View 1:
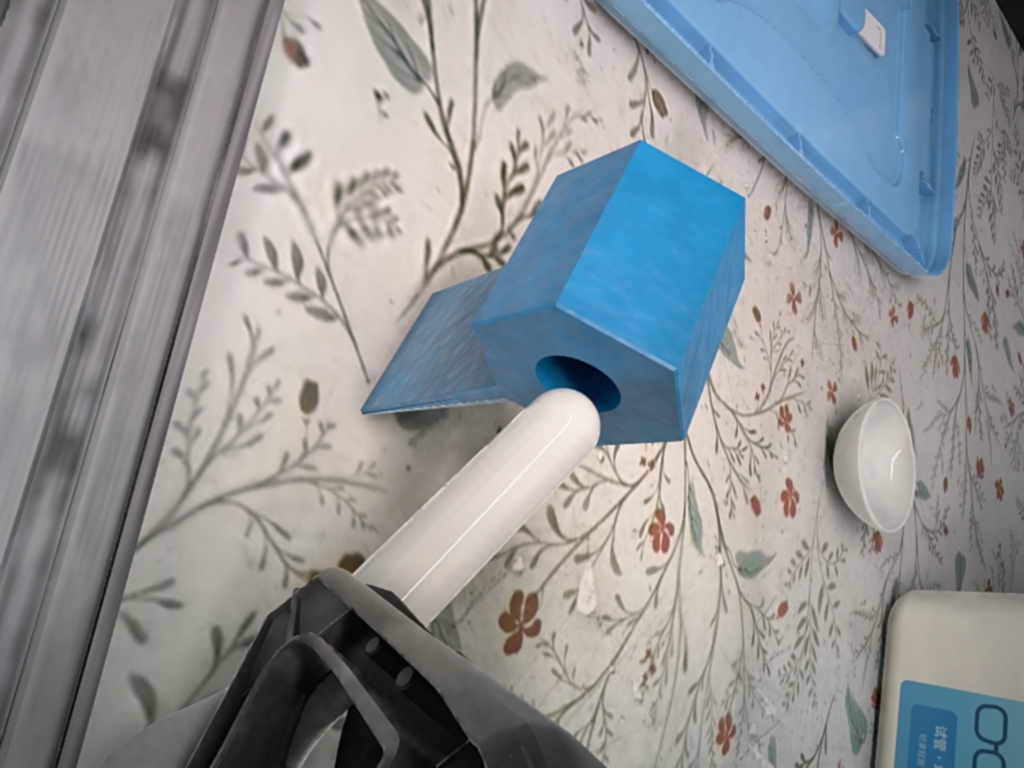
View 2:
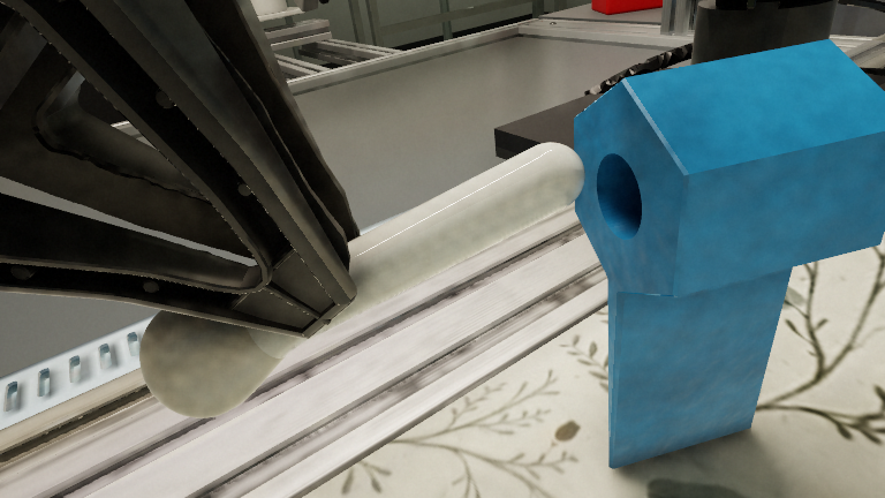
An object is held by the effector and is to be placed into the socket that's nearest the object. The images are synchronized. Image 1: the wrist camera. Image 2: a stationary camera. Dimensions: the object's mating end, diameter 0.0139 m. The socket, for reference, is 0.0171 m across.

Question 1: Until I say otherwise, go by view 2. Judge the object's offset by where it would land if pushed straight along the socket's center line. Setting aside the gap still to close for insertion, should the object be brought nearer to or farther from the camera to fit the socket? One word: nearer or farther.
farther
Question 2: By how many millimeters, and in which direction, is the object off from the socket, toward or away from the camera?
1.1 mm toward the camera
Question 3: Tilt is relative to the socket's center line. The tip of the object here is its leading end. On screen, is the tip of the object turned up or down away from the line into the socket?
up
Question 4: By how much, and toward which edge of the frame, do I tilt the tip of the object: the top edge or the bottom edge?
15° toward the bottom edge
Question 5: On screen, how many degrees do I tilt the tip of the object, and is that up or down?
15°, down
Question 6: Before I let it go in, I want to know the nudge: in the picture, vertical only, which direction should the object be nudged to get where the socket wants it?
Down
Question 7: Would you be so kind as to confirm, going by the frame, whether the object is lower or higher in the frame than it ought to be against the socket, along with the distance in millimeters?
Higher, 8.4 mm
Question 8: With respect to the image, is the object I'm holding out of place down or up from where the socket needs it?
up
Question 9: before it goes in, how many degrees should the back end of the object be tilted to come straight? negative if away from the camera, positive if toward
+17°
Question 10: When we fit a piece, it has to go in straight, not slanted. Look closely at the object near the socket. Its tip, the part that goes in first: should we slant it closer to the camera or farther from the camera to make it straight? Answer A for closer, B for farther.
B
